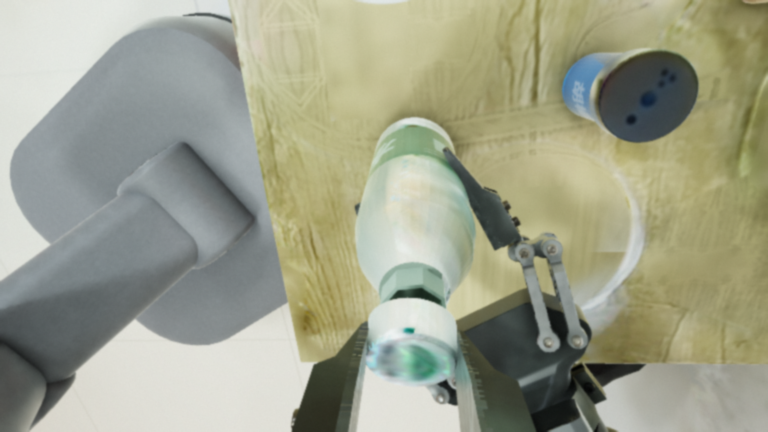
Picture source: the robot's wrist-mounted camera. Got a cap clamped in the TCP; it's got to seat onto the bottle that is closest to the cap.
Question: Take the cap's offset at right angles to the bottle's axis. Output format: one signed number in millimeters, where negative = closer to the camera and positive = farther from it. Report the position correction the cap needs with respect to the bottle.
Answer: 1.9

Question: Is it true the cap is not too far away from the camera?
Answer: Yes

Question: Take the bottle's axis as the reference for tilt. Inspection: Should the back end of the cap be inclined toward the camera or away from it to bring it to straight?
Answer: The back end should be inclined 15° toward the camera.

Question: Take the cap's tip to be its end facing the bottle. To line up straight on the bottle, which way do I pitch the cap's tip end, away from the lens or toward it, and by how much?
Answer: Away from the lens, 15°

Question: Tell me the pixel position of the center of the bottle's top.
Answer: (413,312)

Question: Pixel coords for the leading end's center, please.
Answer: (411,325)

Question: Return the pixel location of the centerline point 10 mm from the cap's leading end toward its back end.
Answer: (410,351)

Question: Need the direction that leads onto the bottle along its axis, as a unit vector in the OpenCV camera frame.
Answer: [0.08, -0.43, 0.90]

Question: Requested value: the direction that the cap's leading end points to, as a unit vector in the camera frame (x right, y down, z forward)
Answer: [0.08, -0.65, 0.76]

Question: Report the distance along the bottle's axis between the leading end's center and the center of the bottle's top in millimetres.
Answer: 9.2 mm

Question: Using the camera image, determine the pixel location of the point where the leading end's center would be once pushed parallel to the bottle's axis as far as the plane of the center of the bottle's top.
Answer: (412,308)
